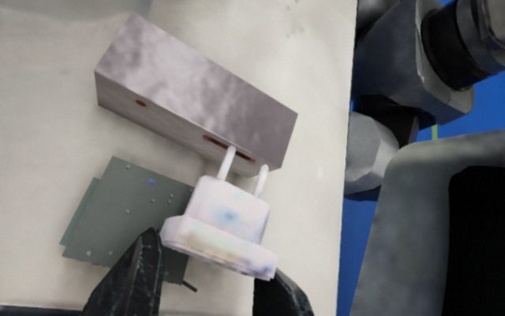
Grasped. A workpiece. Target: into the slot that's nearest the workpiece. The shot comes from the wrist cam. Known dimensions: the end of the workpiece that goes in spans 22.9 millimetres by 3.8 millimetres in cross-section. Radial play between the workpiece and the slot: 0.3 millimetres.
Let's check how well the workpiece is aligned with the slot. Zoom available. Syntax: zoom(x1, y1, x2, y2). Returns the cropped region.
zoom(180, 106, 390, 316)
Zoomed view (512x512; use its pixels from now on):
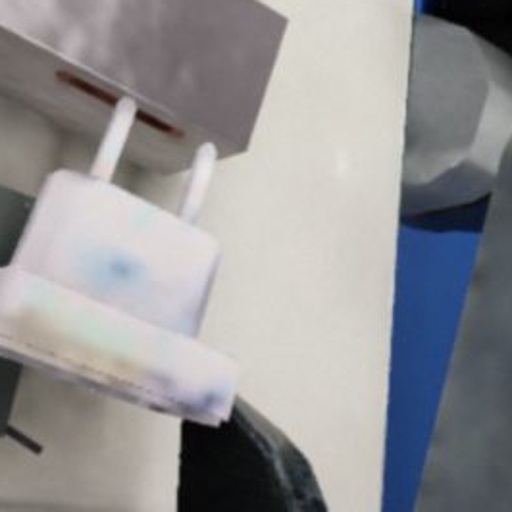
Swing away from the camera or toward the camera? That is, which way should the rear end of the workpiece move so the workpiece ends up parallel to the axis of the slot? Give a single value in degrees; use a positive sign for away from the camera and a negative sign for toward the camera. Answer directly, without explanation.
4
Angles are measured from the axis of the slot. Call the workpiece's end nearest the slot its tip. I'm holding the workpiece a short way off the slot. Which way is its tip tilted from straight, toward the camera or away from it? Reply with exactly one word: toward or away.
away
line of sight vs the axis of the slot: 69°
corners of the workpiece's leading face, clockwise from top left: (116, 97), (125, 91), (222, 147), (212, 151)
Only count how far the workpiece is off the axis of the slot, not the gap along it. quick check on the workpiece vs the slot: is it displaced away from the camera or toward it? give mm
toward the camera, 6 mm
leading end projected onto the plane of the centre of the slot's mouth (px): (173, 113)
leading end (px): (170, 122)
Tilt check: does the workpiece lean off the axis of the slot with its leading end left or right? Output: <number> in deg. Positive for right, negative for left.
-1
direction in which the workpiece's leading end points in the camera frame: [0.30, -0.86, 0.41]
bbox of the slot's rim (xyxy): [68, 78, 170, 131]
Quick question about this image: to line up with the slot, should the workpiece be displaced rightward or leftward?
It should be displaced leftward.
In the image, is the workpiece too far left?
No
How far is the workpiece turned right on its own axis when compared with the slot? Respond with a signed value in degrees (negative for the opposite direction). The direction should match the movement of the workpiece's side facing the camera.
4
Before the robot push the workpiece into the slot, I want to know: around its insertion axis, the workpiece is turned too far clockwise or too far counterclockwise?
Too far clockwise
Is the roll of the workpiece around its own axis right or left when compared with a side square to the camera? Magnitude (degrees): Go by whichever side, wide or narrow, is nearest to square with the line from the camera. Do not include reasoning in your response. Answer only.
right, 24°
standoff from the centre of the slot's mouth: 2 mm
